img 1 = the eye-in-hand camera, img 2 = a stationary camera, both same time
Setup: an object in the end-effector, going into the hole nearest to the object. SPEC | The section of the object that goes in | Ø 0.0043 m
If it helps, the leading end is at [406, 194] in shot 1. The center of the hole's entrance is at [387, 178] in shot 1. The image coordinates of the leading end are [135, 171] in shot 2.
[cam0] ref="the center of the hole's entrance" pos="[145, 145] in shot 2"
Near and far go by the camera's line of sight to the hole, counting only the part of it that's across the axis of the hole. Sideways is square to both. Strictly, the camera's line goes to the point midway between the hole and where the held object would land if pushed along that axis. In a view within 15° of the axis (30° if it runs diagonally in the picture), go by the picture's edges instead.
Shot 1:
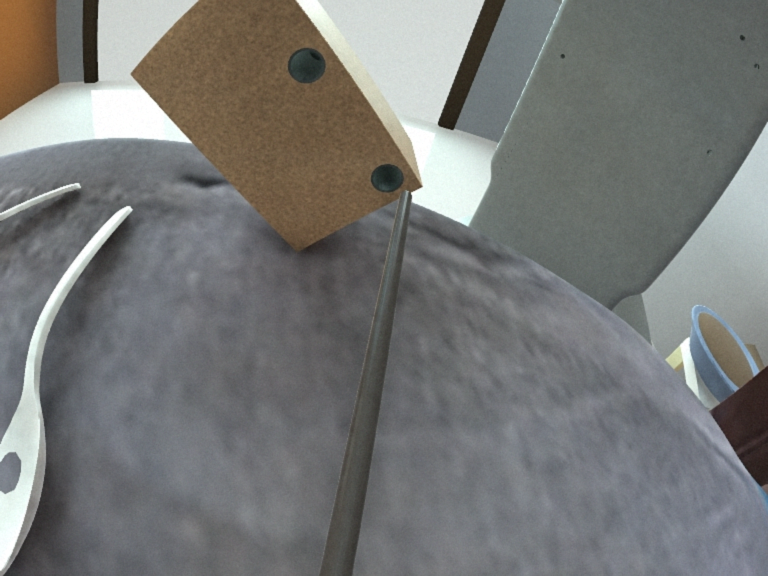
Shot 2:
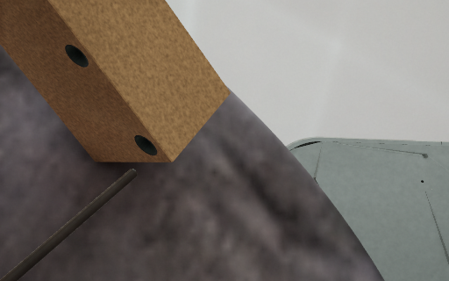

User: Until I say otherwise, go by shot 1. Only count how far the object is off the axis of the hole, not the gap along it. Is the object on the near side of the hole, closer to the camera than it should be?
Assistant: Yes
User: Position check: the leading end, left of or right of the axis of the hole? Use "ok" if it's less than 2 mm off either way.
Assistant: right
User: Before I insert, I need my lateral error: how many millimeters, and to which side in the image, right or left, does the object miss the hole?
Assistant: 6 mm, right
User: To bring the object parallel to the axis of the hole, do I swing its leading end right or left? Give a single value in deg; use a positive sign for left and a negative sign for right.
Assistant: +10
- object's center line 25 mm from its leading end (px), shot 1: [397, 243]
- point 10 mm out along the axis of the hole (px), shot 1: [388, 193]
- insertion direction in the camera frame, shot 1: [-0.03, -0.72, 0.69]
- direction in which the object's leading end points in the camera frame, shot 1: [0.14, -0.71, 0.69]
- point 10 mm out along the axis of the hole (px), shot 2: [131, 162]
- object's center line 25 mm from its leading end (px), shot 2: [89, 211]
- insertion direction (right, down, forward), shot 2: [0.56, -0.68, 0.47]
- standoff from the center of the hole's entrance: 14 mm
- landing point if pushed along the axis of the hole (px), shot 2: [155, 147]
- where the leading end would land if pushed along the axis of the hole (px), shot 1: [402, 174]
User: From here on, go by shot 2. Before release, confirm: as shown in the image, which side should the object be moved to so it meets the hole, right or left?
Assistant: Left
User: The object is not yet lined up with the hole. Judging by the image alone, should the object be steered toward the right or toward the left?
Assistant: Toward the left
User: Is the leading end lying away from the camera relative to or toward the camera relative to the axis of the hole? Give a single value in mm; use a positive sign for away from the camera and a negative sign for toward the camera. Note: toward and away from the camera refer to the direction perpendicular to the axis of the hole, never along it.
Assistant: -4
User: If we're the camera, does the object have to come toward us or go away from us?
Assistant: away from us
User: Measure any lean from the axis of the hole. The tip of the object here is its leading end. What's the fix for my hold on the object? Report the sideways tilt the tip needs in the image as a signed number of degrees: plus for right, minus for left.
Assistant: -8°
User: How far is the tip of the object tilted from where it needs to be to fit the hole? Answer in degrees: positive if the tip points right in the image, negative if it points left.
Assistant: +8°
